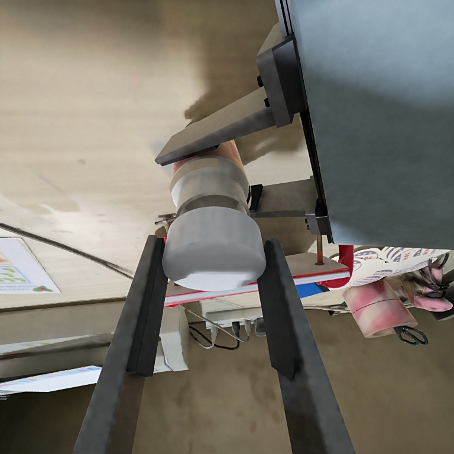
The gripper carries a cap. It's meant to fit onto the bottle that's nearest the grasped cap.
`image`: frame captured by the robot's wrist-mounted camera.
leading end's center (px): [214, 240]
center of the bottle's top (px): [213, 222]
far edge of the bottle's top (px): [216, 245]
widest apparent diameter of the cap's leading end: 93 px
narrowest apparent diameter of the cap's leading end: 56 px
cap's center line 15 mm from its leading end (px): [214, 263]
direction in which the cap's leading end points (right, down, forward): [-0.04, -0.75, 0.66]
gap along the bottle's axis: 14 mm
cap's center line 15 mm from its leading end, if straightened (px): [217, 262]
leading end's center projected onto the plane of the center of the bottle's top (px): [213, 223]
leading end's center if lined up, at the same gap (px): [215, 239]
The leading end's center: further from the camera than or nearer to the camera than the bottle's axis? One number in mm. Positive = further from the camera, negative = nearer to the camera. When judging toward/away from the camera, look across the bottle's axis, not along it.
0
